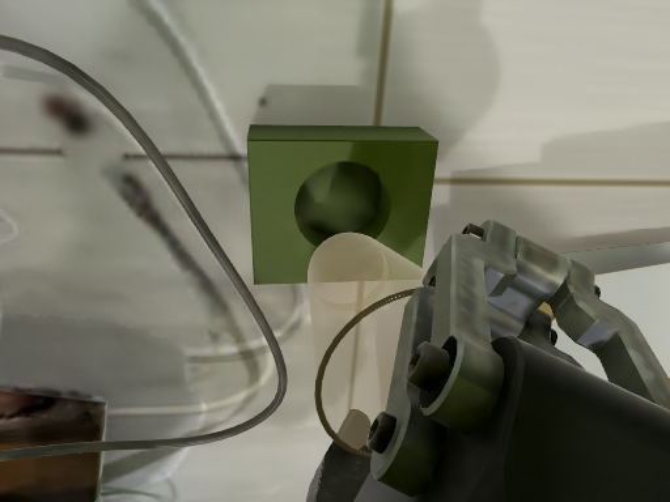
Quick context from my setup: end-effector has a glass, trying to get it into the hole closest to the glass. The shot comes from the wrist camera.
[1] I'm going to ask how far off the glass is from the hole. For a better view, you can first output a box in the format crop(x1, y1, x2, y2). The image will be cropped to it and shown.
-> crop(200, 90, 570, 460)
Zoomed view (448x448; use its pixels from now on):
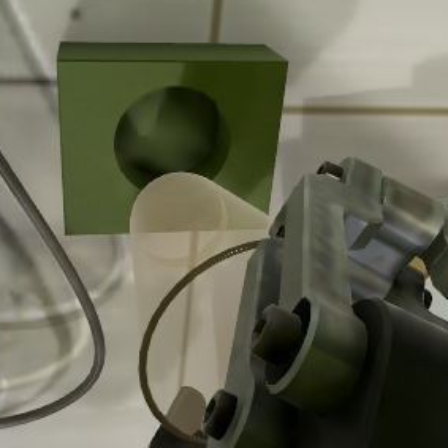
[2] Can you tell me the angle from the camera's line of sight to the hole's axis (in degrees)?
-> 22°
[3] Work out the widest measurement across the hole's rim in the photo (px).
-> 118 px
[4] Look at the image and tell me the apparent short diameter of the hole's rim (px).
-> 109 px
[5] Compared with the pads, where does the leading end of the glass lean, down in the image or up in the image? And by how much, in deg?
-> up, 1°
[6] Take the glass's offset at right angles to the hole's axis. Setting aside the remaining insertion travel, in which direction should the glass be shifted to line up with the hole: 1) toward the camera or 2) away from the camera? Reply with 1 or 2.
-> 1
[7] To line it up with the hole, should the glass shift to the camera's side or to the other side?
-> the camera's side
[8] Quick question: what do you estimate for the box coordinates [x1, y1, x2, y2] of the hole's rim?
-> [113, 86, 230, 197]
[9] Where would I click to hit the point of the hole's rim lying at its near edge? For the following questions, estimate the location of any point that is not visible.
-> (154,89)
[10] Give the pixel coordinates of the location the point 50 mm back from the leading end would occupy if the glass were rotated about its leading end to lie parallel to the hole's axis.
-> (199,287)
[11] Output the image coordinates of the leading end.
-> (177,216)
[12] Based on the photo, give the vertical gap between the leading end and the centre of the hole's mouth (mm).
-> 5 mm
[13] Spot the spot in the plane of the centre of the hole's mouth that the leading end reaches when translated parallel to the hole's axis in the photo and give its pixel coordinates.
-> (175,210)
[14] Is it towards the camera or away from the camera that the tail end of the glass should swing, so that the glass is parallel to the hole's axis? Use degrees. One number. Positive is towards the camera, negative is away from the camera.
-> -3
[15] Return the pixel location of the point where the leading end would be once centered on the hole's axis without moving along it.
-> (174,148)
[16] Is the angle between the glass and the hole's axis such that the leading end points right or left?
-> left
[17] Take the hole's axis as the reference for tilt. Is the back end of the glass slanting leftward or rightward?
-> It slants rightward.
